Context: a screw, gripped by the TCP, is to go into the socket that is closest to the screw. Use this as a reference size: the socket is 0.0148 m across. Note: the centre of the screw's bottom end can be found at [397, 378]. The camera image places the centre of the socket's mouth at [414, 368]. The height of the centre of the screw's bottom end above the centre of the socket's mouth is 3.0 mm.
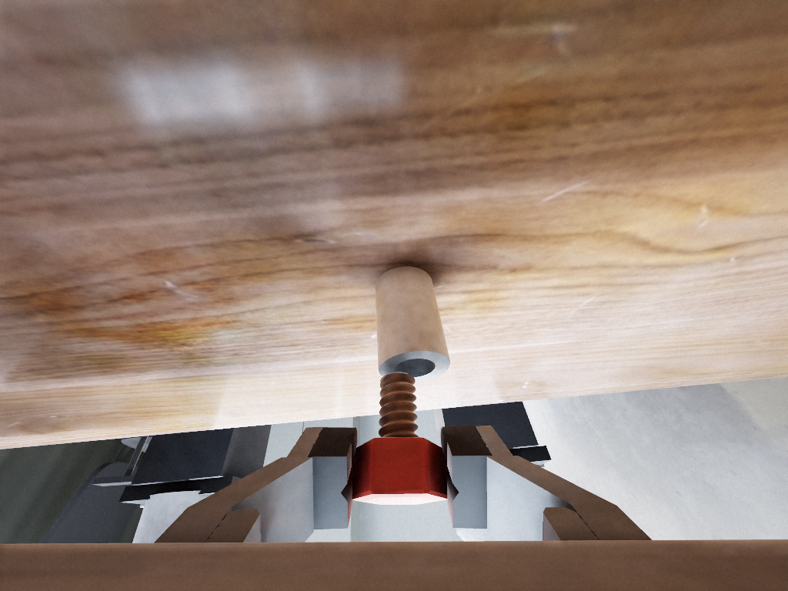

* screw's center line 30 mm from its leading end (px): [399, 481]
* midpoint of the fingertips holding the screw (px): [398, 447]
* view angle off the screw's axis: 65°
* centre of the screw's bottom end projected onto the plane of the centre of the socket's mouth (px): [396, 370]
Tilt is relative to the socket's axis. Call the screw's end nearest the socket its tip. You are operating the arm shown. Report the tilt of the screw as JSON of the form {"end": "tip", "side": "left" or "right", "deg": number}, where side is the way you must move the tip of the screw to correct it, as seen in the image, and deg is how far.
{"end": "tip", "side": "left", "deg": 4}
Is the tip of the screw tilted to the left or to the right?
The tip is tilted to the right.
